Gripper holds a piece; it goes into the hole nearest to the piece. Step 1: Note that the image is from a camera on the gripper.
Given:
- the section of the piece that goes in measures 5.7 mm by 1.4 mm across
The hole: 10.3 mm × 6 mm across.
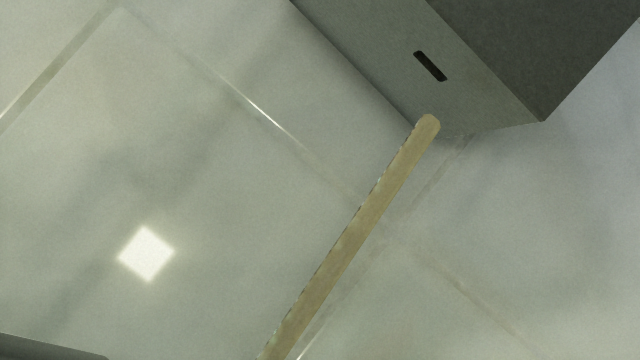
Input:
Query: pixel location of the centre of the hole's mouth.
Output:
(430, 66)
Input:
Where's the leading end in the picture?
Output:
(434, 117)
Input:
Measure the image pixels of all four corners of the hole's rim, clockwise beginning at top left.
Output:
(411, 53), (419, 49), (448, 79), (440, 82)
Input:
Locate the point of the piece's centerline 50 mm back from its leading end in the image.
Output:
(316, 288)
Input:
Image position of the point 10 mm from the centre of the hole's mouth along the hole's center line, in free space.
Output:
(402, 94)
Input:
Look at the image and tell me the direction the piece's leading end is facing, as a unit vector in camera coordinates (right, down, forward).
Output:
[0.57, -0.81, 0.14]
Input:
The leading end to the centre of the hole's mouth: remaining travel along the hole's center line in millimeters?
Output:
9.1 mm
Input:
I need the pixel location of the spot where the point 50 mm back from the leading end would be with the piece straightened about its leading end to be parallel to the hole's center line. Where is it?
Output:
(292, 268)
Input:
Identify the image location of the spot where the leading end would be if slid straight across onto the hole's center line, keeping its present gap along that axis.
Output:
(405, 92)
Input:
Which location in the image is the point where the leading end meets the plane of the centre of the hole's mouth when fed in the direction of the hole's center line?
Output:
(458, 91)
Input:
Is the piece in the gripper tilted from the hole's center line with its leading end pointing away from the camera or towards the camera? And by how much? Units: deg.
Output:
Away, 1°
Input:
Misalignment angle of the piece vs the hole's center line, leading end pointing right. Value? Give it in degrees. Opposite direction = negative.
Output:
-8
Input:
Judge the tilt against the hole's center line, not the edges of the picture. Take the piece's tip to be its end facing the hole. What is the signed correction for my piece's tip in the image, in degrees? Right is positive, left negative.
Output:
8°
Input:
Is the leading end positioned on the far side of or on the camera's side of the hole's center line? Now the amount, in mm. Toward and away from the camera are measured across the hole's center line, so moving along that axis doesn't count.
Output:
Camera's side, 1.0 mm
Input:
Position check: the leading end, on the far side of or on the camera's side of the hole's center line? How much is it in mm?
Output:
Camera's side, 1.0 mm
